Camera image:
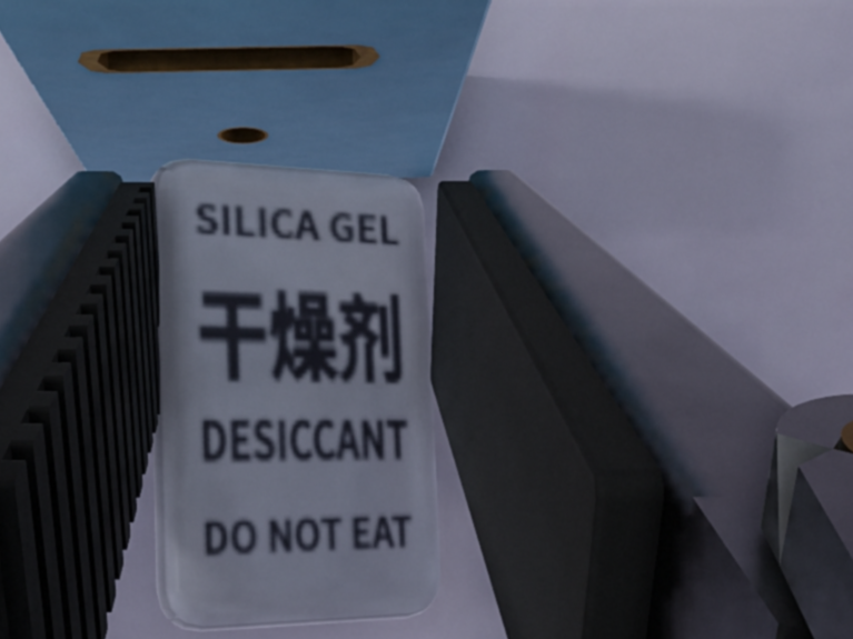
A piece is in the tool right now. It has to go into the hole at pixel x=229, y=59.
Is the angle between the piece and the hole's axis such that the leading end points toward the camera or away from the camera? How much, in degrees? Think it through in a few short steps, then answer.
If it were straight, the piece would be seen about 73° from end-on
It's seen about 72° from end-on
Its back end leans 73 - 72 = 1° toward the camera, so its leading end points away from the camera
Answer: 1 degree away
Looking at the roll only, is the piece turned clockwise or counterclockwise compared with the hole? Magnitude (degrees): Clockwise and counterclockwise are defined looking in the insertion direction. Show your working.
Across its leading end, its midline runs from (159, 155) to (411, 176)
Matched to the hole, that would run from (158, 169) to (421, 163)
So it's rolled about 19° clockwise
Answer: 19 degrees clockwise
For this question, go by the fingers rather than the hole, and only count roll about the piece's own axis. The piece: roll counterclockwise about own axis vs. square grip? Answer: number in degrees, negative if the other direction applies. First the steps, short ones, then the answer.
Across its leading end, its midline runs from (159, 155) to (411, 176)
Square in the fingers, that would run from (157, 169) to (421, 163)
So it's rolled about 18° clockwise
Answer: -18
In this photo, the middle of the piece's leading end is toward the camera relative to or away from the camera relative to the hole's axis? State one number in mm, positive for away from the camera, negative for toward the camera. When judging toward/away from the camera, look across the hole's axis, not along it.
-16.3
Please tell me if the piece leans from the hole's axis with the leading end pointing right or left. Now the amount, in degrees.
0 degrees
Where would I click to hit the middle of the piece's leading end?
(290, 166)
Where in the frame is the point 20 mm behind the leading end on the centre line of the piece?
(297, 365)
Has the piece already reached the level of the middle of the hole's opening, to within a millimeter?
no
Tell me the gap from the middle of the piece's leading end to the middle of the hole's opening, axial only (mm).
17.7
